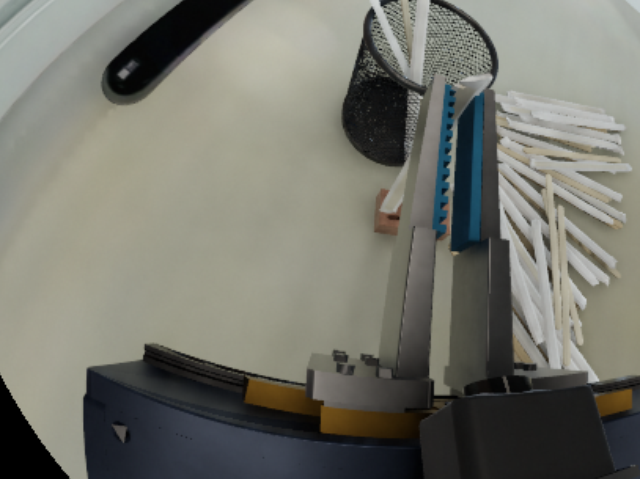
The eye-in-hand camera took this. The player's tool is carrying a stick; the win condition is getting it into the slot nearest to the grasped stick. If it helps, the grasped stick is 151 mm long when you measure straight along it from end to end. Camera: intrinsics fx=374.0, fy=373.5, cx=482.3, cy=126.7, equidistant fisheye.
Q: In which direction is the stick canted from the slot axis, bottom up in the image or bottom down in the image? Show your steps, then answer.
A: Bottom at (387, 211)
50 mm back along its center line: (403, 186)
If it were straight, that would be at (411, 178)
The difference has a component of 9.0 px down in the image
At about 1.71 px/mm, that's 9.0 / 1.71 = 5.3 mm
Its back end leans asin(5.3 / 50) = 6° that way, so its bottom points up in the image
So: up
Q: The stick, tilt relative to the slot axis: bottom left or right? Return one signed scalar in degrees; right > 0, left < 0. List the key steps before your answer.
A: Bottom at (387, 211)
50 mm back along its center line: (403, 186)
If it were straight, that would be at (411, 178)
The difference has a component of 6.8 px left
At about 1.88 px/mm, that's 6.8 / 1.88 = 3.6 mm
Its back end leans asin(3.6 / 50) = 4° that way, so its bottom points right
So: 4
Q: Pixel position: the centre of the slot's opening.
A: (394, 217)
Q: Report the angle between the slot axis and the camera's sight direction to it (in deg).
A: 25°
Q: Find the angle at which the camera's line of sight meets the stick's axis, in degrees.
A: 18°
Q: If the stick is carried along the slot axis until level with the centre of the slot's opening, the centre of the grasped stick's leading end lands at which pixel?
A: (383, 216)
